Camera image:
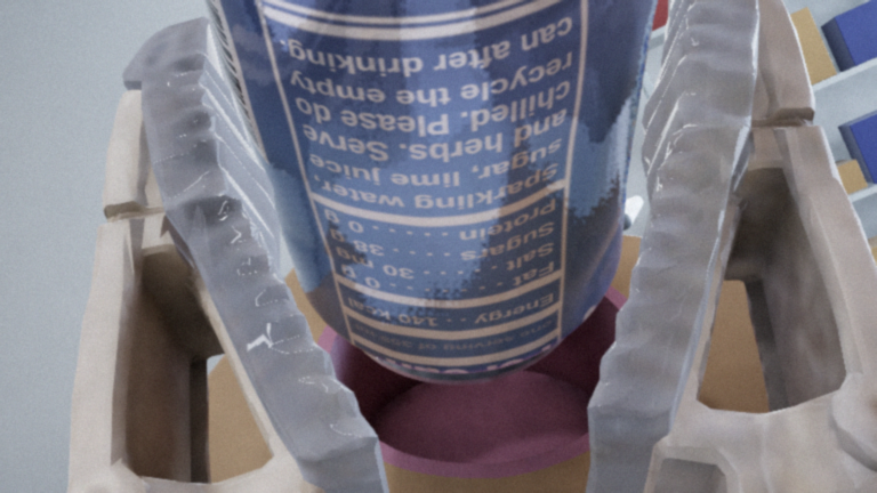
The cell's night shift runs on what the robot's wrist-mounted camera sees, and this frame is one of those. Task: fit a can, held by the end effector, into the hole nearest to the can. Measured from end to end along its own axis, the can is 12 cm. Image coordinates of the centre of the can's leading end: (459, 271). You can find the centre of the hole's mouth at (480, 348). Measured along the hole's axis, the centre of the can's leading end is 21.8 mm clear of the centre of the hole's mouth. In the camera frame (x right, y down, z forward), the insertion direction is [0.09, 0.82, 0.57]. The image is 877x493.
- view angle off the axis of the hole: 49°
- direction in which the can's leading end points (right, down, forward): [0.07, 0.59, 0.80]
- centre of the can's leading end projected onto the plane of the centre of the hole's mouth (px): (466, 349)
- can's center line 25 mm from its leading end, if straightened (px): (449, 169)
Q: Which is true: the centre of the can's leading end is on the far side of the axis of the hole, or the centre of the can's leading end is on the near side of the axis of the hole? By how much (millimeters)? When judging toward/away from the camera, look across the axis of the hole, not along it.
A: far side, 0.1 mm
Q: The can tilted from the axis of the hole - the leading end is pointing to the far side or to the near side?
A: far side
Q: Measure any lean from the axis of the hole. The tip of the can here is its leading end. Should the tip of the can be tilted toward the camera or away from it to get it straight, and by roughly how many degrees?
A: Toward the camera, 19°
